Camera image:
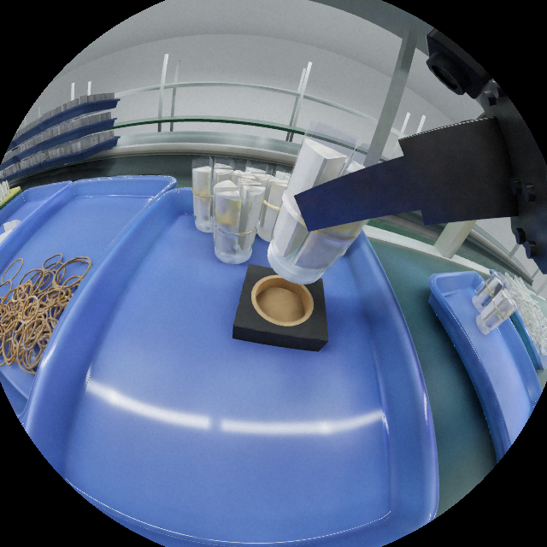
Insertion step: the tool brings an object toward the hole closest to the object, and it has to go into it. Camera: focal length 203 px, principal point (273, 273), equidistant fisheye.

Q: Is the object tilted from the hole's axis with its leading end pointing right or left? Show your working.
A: Leading end at (295, 260)
50 mm back along its center line: (332, 193)
If it were straight, that would be at (321, 184)
The difference has a component of 12.7 px right
At about 2.12 px/mm, that's 12.7 / 2.12 = 6.0 mm
Its tail end leans asin(6.0 / 50) = 7° that way, so its leading end points left
So: left
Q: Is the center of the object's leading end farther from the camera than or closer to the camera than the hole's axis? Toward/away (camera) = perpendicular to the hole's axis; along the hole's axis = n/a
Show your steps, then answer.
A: Leading end at (295, 260), hole at (283, 298)
Gap along the axis ≈ 33.1 mm
Pushed straight in, it lands at (283, 294)
Its miss has a component of 3.7 px farther from the camera
Scale that way ≈ 1.04 px/mm
Offset = 3.7 / 1.04 = 3.6 mm
So: farther
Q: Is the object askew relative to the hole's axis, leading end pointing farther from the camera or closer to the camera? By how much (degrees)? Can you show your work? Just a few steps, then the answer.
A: If it were straight, the object would be seen about 52° from end-on
It's seen about 46° from end-on
Its tail end leans 52 - 46 = 6° closer to the camera, so its leading end points farther from the camera
So: farther, 6°
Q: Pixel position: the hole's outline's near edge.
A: (275, 320)
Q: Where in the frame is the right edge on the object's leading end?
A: (321, 272)
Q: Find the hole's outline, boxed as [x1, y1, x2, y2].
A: [255, 277, 309, 322]
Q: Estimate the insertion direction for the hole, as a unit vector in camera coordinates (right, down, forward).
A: [-0.19, 0.70, 0.69]
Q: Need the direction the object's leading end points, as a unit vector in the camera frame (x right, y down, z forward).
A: [-0.27, 0.58, 0.77]
